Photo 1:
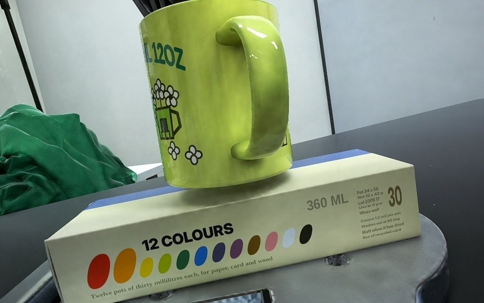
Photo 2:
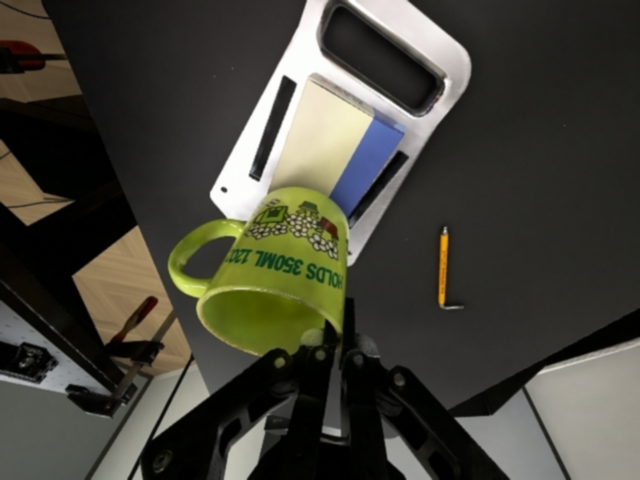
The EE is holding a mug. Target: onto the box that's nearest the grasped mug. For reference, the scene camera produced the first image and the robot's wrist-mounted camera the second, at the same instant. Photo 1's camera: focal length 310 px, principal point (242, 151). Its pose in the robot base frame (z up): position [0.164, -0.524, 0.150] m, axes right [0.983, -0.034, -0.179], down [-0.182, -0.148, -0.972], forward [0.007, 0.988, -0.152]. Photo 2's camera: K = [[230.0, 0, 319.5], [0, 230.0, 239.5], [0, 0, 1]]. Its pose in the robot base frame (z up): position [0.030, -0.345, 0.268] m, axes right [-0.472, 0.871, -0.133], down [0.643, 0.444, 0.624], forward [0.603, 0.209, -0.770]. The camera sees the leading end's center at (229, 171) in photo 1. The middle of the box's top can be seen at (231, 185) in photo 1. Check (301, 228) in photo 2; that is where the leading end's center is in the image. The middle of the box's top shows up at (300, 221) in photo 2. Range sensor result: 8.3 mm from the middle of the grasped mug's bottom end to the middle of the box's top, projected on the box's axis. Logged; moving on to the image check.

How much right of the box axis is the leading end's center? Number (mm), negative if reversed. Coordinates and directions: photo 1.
0.6
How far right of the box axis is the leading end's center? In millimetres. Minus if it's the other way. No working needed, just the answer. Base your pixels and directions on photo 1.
0.6
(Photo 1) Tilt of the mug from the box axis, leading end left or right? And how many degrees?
left, 3°
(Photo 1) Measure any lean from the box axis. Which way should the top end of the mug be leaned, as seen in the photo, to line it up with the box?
Left
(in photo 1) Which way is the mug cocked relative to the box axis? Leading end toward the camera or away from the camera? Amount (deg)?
toward, 1°
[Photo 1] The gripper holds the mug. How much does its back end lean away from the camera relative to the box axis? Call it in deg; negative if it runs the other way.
1
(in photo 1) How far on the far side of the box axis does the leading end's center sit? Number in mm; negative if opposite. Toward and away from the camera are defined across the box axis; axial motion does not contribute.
3.3
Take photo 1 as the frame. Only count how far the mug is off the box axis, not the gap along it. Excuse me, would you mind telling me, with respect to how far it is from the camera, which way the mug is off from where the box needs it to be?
Too far from the camera
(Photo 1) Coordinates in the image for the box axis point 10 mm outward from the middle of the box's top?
(228, 170)
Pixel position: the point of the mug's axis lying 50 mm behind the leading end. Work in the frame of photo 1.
(219, 96)
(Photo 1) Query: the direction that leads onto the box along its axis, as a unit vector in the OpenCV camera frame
[0.18, 0.97, 0.15]
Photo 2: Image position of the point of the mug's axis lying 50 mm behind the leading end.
(288, 271)
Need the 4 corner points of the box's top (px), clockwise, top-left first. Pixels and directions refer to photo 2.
(308, 73), (407, 131), (295, 294), (238, 272)
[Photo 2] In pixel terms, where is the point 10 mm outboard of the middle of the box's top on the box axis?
(297, 227)
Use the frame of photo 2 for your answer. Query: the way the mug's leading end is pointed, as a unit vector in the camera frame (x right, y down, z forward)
[0.14, -0.67, 0.73]
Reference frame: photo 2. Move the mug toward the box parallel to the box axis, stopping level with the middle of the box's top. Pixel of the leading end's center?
(303, 223)
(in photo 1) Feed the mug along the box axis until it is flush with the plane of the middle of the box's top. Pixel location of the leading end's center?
(232, 183)
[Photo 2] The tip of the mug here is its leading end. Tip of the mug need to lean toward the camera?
No
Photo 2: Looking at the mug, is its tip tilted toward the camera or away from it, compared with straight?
toward
